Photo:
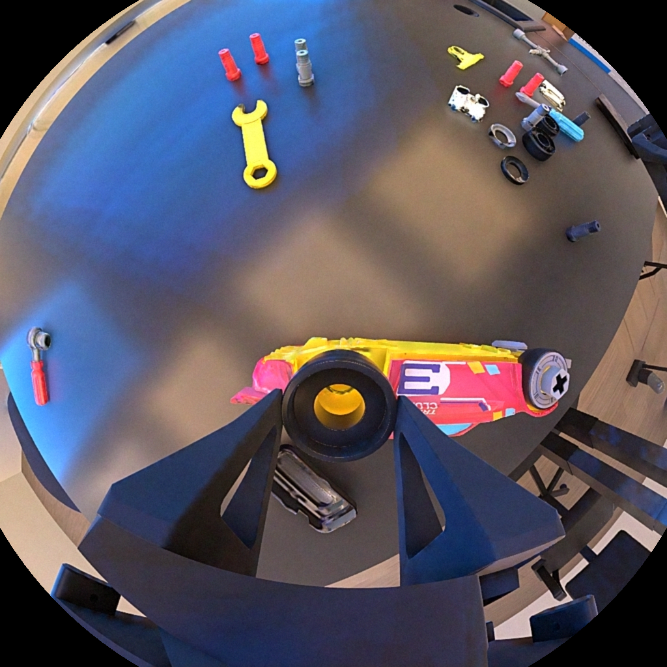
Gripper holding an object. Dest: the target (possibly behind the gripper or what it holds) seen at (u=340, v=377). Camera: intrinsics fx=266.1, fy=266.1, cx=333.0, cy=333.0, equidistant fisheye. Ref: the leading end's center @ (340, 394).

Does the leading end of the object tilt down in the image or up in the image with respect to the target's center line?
up
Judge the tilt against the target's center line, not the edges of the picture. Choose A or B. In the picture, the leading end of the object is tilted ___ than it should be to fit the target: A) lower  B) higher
B
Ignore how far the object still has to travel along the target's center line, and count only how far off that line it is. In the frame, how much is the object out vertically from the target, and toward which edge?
4.6 mm, toward the bottom edge
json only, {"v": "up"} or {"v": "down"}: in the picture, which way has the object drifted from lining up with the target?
{"v": "down"}
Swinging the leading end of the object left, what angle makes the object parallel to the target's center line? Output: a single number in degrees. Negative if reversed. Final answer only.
2
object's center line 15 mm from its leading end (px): (339, 407)
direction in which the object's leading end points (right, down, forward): [0.05, -0.16, 0.99]
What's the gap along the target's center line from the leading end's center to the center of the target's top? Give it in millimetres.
Hard to tell from nearly end-on: about 11 to 26 mm. A look from the side would help.
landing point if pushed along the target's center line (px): (339, 385)
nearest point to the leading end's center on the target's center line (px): (341, 384)
